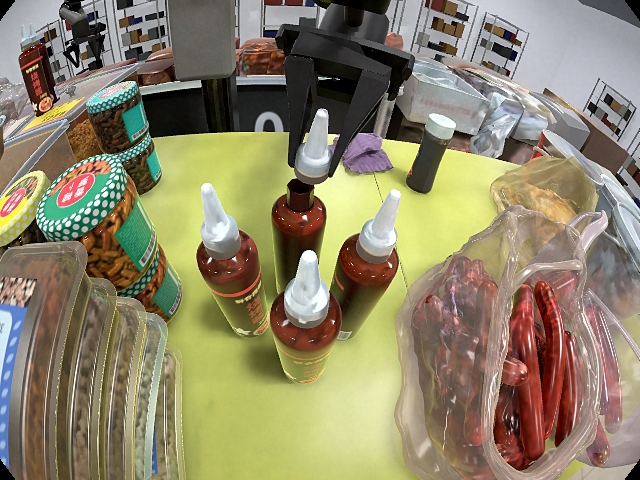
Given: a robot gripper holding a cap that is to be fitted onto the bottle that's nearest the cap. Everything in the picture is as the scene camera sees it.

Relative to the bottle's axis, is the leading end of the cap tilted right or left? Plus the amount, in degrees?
Left, 3°

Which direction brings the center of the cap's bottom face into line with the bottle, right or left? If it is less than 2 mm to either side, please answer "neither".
Left

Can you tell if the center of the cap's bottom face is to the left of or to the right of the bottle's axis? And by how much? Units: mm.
Right, 7.7 mm

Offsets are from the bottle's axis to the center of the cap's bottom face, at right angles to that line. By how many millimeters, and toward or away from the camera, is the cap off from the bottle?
3.4 mm away from the camera.

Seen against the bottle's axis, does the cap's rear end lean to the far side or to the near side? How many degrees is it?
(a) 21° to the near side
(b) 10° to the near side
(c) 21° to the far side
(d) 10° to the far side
b

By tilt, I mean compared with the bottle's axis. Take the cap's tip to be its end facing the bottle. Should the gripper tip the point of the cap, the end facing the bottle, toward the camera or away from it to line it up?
Toward the camera
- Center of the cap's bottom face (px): (311, 171)
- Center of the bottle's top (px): (300, 185)
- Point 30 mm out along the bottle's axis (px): (302, 155)
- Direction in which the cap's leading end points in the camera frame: [-0.14, 0.47, 0.87]
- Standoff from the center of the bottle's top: 12.9 mm
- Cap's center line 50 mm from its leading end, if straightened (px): (317, 114)
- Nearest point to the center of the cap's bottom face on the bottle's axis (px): (301, 173)
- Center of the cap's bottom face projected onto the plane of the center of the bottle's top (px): (310, 184)
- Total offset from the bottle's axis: 8.4 mm
